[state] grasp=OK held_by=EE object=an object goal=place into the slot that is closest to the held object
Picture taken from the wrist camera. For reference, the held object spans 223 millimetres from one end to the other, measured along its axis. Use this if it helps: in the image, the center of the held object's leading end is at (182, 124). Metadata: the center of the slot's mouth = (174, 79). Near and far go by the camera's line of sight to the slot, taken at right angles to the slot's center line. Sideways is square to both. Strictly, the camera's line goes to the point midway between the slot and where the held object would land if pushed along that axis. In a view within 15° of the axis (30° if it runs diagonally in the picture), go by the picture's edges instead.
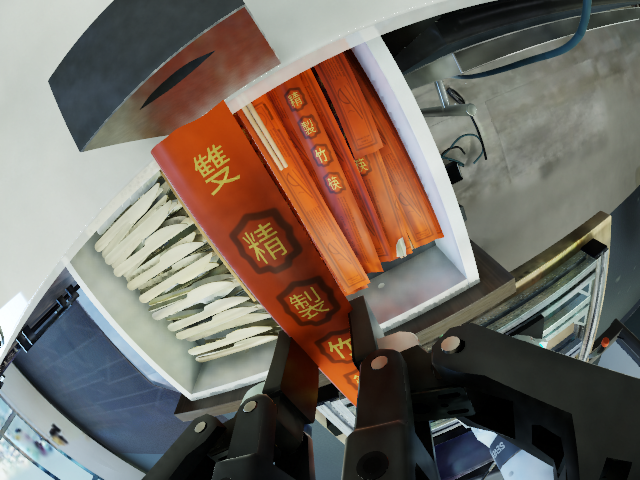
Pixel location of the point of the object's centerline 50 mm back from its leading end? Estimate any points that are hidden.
(273, 261)

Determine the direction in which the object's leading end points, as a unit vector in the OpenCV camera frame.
[-0.47, -0.78, -0.41]

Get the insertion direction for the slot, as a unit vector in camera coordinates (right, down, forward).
[-0.49, -0.79, -0.35]

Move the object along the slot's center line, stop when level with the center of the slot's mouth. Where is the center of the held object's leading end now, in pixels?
(159, 84)

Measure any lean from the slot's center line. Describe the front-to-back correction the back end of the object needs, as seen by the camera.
Leaning toward the camera

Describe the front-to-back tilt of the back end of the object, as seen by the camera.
Leaning away from the camera

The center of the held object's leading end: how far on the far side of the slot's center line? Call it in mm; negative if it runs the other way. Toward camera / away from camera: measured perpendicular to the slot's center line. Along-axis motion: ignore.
-3.3

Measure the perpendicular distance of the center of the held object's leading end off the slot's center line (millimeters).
5.6 mm
